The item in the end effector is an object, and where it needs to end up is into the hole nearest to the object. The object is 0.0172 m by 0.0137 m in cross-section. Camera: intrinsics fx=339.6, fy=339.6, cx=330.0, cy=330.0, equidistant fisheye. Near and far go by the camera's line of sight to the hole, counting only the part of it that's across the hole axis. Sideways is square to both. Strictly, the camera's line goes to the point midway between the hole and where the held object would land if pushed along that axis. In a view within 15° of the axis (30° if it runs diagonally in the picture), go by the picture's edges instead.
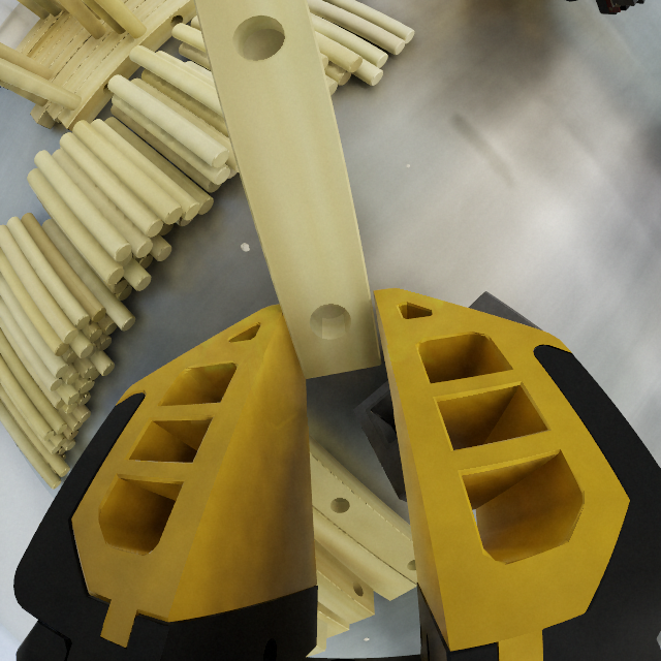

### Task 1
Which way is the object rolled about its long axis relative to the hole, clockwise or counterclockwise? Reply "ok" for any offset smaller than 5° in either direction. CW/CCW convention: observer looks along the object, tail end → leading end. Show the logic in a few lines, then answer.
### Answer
Across its leading end, its midline runs from [305, 361] to [377, 347]
Matched to the hole, that would run from [306, 366] to [375, 342]
So it's rolled about 15° clockwise
So: clockwise
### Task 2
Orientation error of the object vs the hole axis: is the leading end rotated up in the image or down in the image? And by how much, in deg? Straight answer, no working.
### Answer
27° down
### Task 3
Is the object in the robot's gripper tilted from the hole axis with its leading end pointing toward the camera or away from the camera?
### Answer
away
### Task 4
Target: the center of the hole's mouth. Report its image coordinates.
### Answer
[403, 406]
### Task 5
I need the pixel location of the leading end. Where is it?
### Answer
[341, 354]
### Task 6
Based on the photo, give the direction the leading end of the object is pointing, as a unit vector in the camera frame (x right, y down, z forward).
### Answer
[0.21, 0.81, 0.54]
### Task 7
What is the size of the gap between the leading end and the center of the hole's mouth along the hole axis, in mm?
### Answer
29.0
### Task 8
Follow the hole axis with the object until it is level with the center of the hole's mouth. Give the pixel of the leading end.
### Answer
[401, 406]
